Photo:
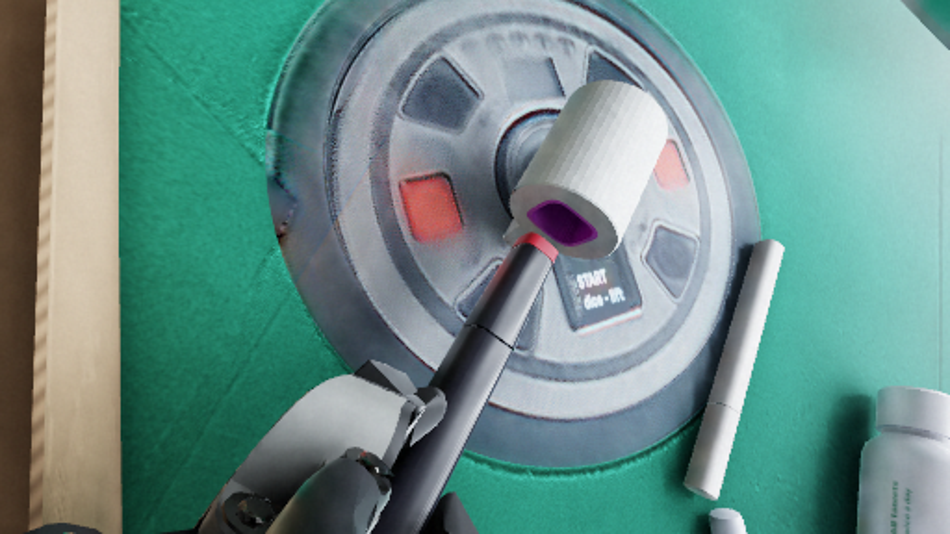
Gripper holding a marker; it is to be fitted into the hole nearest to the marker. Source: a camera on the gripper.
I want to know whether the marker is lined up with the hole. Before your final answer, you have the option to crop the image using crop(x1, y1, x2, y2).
crop(390, 130, 640, 380)
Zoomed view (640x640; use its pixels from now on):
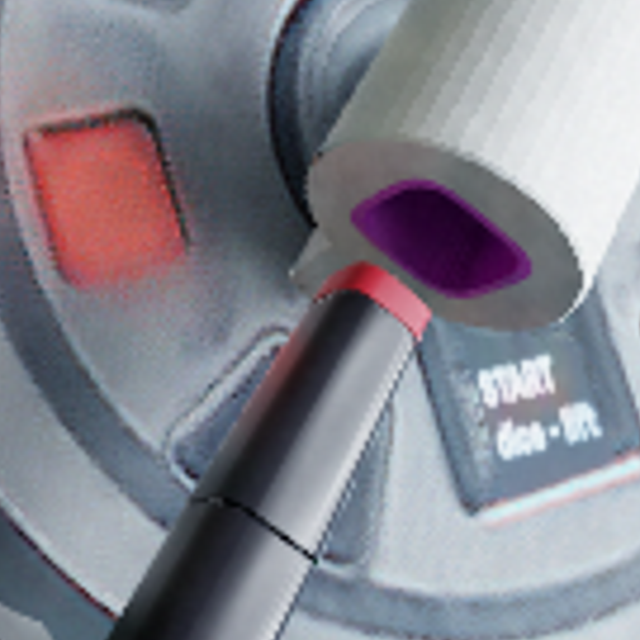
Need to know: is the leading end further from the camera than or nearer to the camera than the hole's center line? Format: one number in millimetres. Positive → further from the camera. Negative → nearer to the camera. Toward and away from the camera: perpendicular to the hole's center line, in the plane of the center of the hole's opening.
1.6
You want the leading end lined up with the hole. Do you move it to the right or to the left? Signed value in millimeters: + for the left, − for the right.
-3.6
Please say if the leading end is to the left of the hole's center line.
Yes
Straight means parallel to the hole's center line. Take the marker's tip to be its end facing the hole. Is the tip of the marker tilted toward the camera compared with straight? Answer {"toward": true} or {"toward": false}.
{"toward": false}
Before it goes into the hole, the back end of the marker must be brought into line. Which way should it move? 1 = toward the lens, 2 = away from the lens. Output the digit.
2
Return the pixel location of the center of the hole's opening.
(438, 242)
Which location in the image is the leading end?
(379, 293)
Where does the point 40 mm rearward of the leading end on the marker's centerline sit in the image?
(236, 558)
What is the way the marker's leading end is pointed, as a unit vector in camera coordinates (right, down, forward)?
[0.47, -0.79, 0.40]
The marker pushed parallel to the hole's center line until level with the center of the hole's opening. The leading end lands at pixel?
(410, 235)
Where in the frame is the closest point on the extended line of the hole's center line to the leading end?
(407, 301)
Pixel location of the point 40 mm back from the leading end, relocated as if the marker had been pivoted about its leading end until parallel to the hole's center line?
(235, 561)
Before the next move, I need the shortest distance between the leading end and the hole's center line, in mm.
4.0 mm
